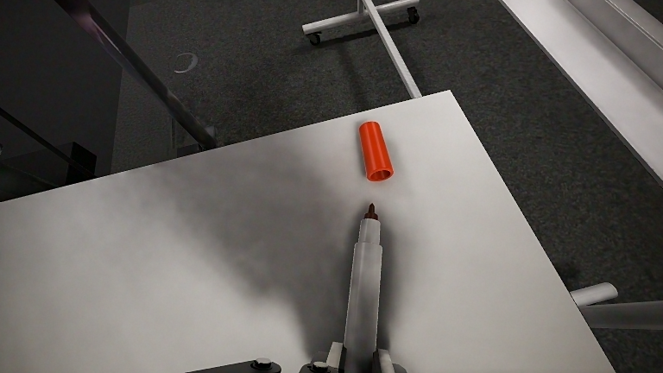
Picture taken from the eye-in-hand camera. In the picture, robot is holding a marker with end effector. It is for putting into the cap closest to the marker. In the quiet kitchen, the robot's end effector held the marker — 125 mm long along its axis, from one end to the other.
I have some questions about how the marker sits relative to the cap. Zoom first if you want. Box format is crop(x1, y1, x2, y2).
crop(340, 150, 450, 260)
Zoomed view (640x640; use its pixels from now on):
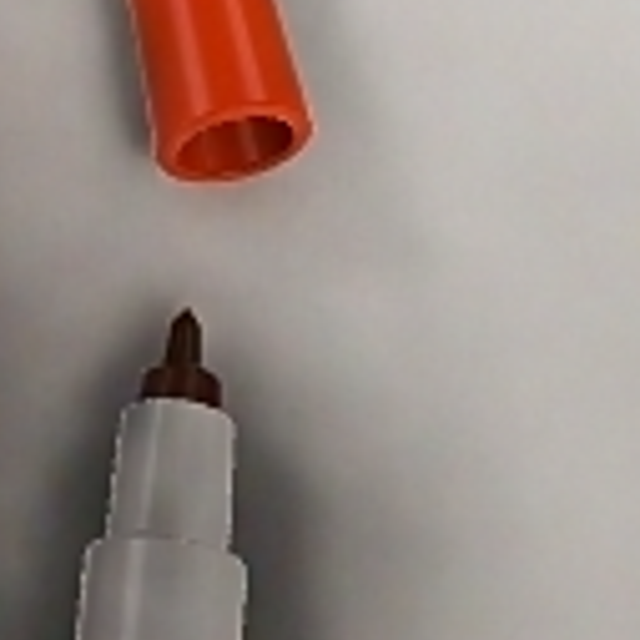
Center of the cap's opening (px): (235,147)
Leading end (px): (187,306)
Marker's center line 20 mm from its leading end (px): (170,496)
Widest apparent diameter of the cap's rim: 118 px
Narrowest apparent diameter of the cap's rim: 51 px
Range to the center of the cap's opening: 17.1 cm
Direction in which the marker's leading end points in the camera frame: [0.15, -0.88, 0.45]
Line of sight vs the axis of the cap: 64 deg
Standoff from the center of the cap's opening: 15.4 mm
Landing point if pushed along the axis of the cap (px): (158,172)
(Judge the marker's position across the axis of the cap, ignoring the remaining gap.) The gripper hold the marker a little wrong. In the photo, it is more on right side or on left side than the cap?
Left side
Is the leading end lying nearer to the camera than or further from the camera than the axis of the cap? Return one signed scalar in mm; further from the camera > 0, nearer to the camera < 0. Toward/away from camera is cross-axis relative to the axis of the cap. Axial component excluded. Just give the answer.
+1.7
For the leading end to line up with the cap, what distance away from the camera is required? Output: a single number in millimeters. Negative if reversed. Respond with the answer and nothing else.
-1.7
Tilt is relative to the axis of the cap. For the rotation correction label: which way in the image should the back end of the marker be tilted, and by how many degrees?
Right, 15°
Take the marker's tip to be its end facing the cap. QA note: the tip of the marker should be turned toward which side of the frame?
Left
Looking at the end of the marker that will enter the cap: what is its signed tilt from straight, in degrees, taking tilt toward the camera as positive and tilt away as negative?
-5°
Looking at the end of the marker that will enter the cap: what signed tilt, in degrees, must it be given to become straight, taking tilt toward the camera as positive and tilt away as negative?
5°
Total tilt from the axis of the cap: 16 deg
